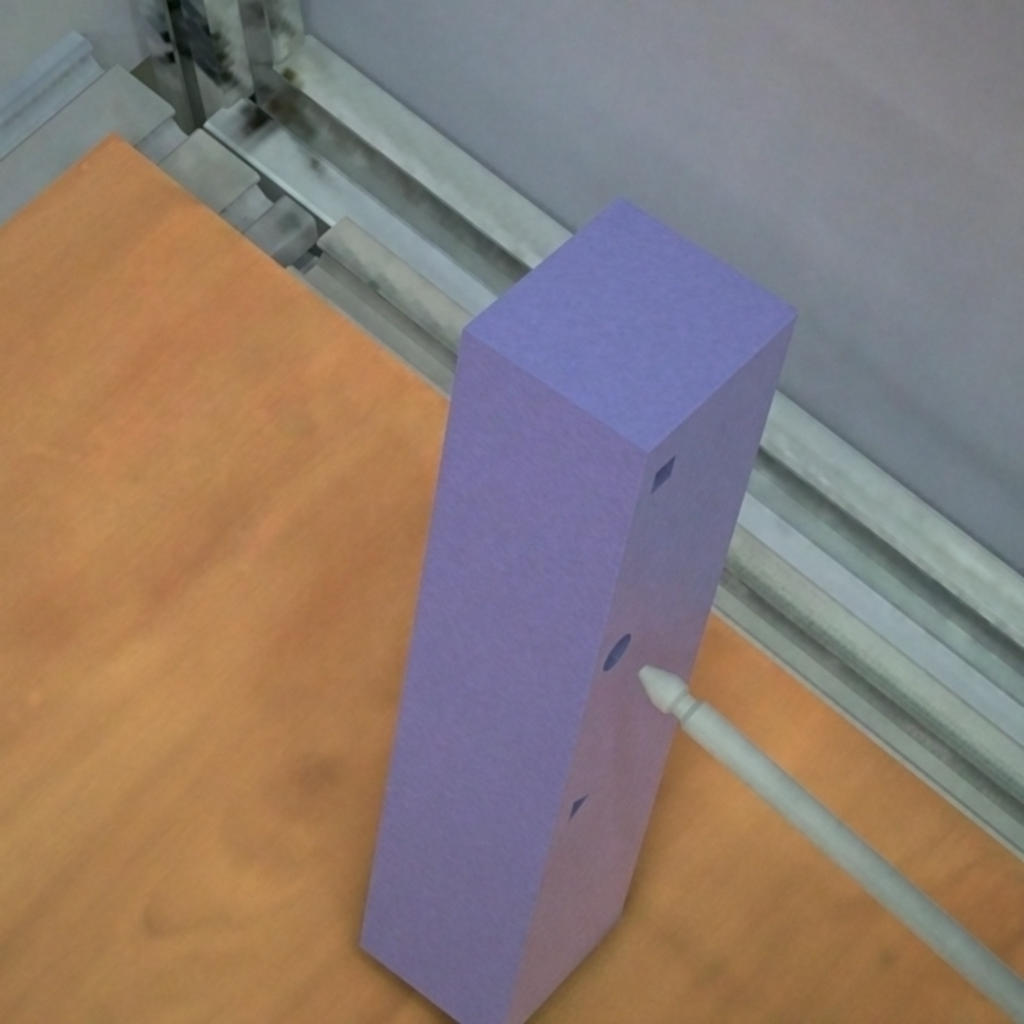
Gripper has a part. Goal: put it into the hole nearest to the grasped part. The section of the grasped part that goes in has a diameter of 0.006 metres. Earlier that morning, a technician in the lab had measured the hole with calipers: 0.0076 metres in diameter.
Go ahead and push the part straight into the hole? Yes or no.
No. Swing the part's rear end 6.3° up in the image and 9.1° toward the camera, pivoting on its leading end. Then guide it straight in.
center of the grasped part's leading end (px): [641, 668]
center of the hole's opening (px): [617, 652]
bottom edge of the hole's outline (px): [604, 671]
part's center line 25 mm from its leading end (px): [755, 769]
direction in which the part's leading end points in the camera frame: [-0.74, -0.65, 0.16]
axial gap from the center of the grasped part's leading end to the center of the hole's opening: 4.9 mm
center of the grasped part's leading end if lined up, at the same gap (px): [640, 669]
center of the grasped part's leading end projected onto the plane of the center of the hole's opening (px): [617, 652]
